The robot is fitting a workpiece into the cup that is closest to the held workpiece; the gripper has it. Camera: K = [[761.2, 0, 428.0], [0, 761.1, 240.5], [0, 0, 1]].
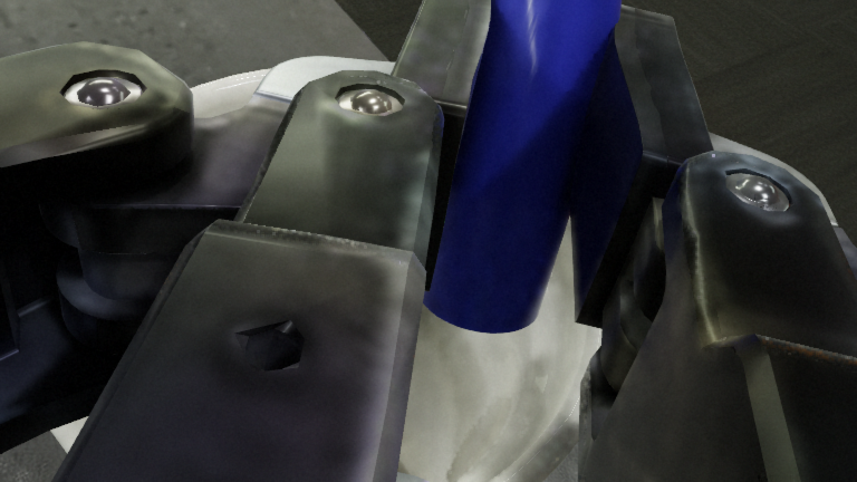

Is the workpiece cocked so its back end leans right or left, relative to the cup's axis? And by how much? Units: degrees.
Right, 2.1°
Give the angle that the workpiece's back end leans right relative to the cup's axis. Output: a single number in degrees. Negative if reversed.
2.1
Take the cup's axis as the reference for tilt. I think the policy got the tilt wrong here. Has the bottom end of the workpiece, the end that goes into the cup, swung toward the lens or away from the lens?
toward
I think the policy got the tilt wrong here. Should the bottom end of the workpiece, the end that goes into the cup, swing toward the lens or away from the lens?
away
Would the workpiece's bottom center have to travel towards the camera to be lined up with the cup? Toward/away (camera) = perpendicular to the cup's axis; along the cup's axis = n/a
No
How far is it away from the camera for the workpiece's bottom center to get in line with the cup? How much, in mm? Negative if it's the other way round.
8.6
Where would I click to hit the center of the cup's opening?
[335, 252]
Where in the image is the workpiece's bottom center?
[478, 299]
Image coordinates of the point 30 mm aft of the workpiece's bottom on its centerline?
[533, 96]
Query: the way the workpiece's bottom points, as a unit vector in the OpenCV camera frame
[-0.20, 0.88, 0.44]
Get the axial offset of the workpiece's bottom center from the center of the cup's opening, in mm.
6.2 mm
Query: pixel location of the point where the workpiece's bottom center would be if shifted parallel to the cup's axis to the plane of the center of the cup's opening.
[471, 322]
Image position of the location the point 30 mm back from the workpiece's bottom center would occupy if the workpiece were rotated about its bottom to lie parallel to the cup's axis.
[525, 150]
